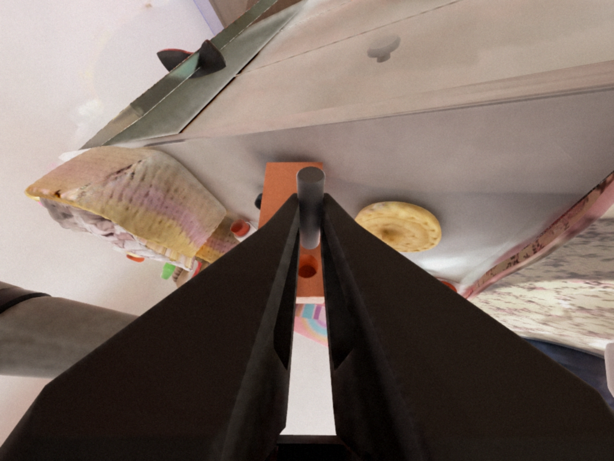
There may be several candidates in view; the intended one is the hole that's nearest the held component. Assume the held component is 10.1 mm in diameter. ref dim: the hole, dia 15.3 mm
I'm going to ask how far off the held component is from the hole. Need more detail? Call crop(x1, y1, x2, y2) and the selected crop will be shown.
crop(240, 190, 360, 310)
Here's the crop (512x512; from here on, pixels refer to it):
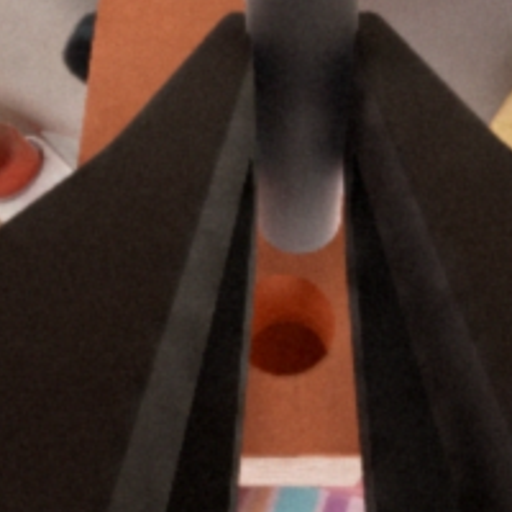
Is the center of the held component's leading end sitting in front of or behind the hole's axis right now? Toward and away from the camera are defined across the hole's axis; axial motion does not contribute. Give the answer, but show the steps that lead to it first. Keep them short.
Leading end at (298, 224), hole at (284, 324)
Gap along the axis ≈ 23.9 mm
Pushed straight in, it lands at (298, 283)
Its miss has a component of 40.6 px away from the viewer
Scale that way ≈ 6.49 px/mm
Offset = 40.6 / 6.49 = 6.3 mm
So: behind
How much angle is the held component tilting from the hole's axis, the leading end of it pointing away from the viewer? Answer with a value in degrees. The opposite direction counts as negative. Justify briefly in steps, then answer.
Leading end at (298, 224)
30 mm back along its center line: (301, 56)
If it were straight, that would be at (298, 102)
The difference has a component of 48.6 px away from the viewer
At about 9.11 px/mm, that's 48.6 / 9.11 = 5.3 mm
Its rear end leans asin(5.3 / 30) = 10° that way, so its leading end points toward the viewer
So: -10
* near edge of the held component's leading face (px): (299, 259)
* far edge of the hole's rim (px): (282, 274)
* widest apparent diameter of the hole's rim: 103 px
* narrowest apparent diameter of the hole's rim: 101 px
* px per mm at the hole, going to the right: 6.7
